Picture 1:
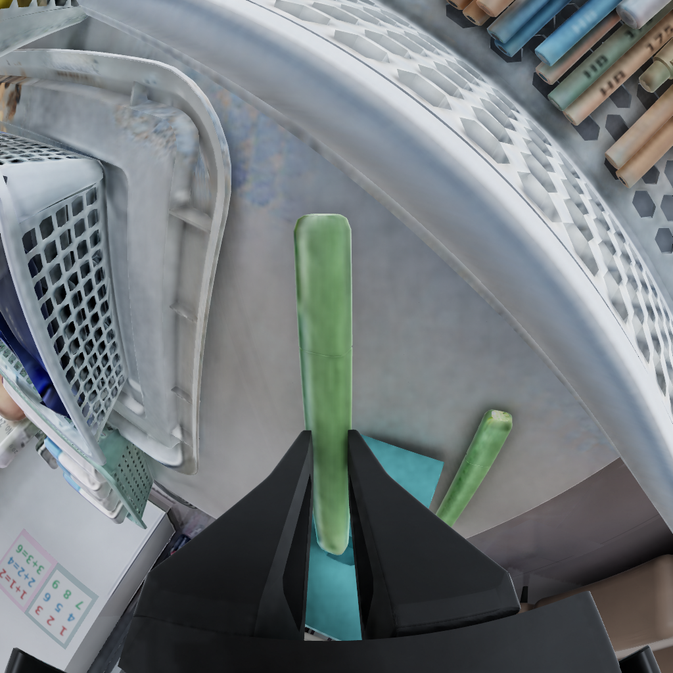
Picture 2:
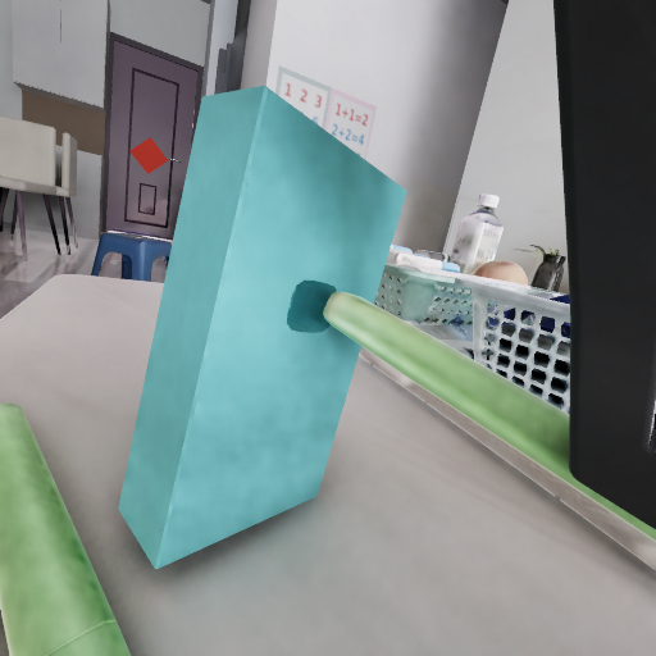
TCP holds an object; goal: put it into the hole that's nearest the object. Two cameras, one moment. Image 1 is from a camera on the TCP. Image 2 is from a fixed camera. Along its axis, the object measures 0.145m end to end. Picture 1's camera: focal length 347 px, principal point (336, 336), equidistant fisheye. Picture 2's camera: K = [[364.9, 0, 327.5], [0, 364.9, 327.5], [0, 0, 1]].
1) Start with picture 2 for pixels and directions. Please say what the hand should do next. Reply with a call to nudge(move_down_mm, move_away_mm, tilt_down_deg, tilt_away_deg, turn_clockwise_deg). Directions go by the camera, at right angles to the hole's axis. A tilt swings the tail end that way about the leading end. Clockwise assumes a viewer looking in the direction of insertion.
nudge(3.0, -4.6, -10, -7, 0)

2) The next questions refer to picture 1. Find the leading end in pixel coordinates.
(333, 546)

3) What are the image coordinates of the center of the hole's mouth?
(344, 548)

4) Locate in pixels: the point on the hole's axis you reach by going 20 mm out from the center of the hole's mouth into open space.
(344, 535)

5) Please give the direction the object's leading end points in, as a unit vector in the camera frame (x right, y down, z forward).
[0.01, 0.91, 0.41]

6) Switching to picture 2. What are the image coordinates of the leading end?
(335, 304)

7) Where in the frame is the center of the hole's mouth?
(314, 307)

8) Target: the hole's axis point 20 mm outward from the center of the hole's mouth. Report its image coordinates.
(370, 328)

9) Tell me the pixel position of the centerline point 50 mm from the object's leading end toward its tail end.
(503, 407)

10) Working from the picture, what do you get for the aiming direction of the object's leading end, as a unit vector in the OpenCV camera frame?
[-0.72, -0.48, 0.50]

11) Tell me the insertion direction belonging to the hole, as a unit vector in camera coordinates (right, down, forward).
[-0.73, -0.30, 0.62]

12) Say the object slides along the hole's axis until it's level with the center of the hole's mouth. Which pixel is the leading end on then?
(327, 301)

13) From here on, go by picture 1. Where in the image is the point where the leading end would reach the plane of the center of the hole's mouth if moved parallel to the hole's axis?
(333, 548)
